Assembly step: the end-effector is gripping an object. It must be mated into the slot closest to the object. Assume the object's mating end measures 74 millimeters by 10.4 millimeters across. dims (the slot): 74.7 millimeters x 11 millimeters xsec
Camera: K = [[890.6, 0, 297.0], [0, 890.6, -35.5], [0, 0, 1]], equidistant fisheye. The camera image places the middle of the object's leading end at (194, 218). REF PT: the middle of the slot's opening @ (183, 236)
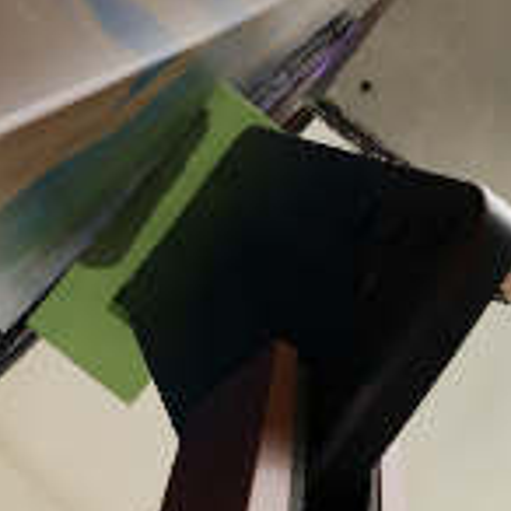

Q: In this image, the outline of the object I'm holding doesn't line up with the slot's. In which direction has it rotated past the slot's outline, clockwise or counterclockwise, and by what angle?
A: Counterclockwise, 3°.

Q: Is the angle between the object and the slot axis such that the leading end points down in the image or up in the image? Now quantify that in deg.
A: 9° up

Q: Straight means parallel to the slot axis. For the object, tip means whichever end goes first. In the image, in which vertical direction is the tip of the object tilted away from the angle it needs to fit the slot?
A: Up

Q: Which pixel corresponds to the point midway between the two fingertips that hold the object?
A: (289, 414)

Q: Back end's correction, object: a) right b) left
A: b

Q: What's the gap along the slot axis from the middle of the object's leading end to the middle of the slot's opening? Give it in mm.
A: Can't tell exactly when looking along the axis: about 0 to 28 mm. A side view would settle it.

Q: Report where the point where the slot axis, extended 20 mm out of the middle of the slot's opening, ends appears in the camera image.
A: (183, 238)

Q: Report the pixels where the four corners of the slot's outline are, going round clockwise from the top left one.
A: (236, 144), (260, 164), (129, 328), (104, 308)

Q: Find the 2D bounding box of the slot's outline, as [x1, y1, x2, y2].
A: [104, 144, 260, 328]

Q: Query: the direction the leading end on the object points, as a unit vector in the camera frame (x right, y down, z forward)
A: [-0.29, 0.10, 0.95]

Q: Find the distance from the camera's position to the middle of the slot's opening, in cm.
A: 31.5 cm

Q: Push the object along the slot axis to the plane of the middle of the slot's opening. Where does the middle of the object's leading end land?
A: (193, 217)

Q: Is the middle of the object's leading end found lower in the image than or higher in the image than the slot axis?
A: Higher

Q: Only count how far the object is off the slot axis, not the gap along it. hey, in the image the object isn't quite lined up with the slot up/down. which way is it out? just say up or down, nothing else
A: up

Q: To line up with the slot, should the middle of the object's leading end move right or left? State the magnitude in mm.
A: 3.5 mm left

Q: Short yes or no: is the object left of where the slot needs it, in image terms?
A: No
